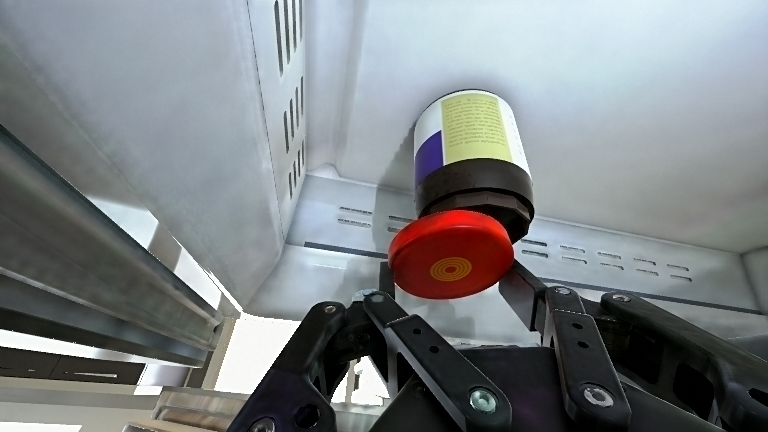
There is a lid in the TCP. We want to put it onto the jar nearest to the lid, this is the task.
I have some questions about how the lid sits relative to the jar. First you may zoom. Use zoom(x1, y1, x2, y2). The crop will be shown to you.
zoom(330, 100, 610, 380)
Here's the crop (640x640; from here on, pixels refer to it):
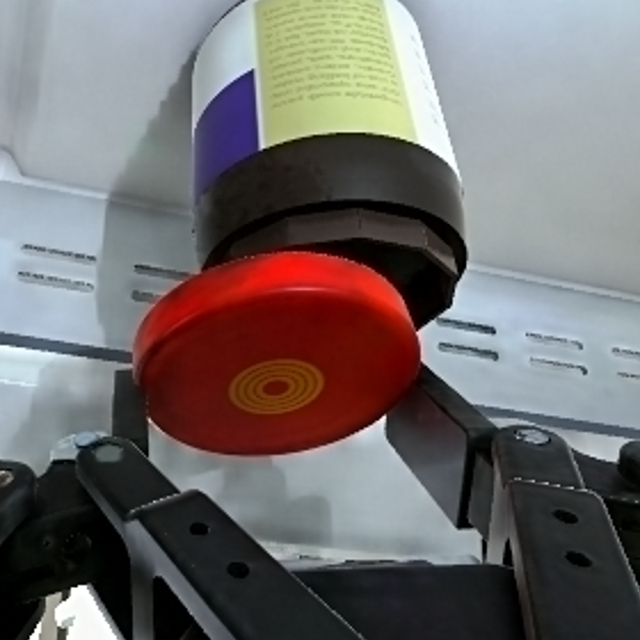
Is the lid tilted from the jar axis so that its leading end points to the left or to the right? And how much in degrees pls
8° left
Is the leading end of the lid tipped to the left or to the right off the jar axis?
Left
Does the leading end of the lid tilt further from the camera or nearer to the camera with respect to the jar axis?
Further
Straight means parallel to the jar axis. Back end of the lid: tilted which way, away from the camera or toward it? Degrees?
Toward the camera, 12°
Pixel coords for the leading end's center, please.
(267, 349)
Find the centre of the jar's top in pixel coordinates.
(330, 304)
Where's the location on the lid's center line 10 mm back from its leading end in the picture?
(275, 384)
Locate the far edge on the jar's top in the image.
(330, 353)
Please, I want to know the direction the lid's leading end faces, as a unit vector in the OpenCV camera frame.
[-0.02, -0.70, 0.72]
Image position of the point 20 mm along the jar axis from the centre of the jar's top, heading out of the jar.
(339, 380)
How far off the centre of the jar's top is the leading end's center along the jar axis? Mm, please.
13 mm
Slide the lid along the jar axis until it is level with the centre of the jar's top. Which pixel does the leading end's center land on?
(264, 300)
